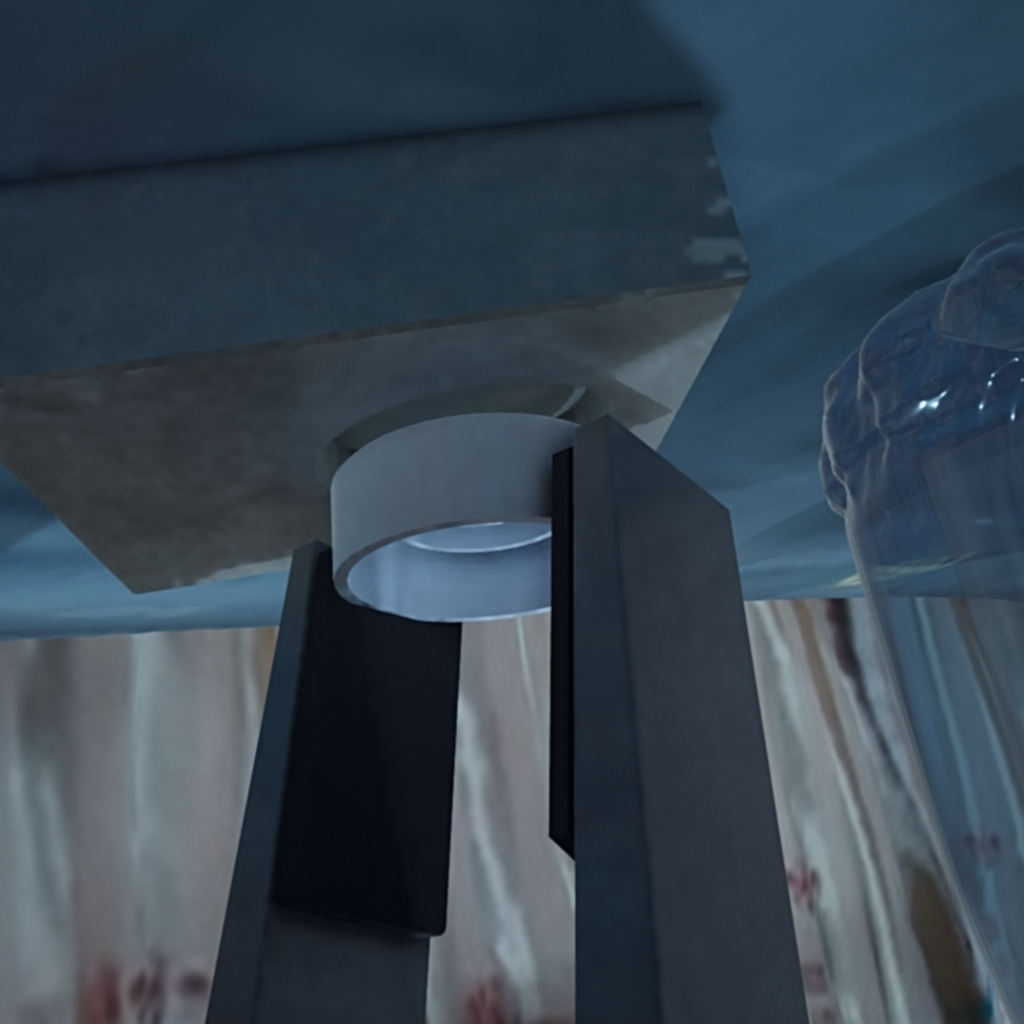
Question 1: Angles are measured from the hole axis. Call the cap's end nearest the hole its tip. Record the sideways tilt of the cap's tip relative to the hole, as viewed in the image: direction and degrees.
Right, 6°
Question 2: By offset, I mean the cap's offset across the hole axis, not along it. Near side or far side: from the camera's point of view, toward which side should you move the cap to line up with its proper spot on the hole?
Near side
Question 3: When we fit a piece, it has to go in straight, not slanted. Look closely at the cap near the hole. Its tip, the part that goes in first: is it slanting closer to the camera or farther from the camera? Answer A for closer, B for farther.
B
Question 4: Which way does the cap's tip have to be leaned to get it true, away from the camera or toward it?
Toward
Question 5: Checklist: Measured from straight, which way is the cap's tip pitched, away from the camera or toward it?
The tip is pitched 5° away from the camera.
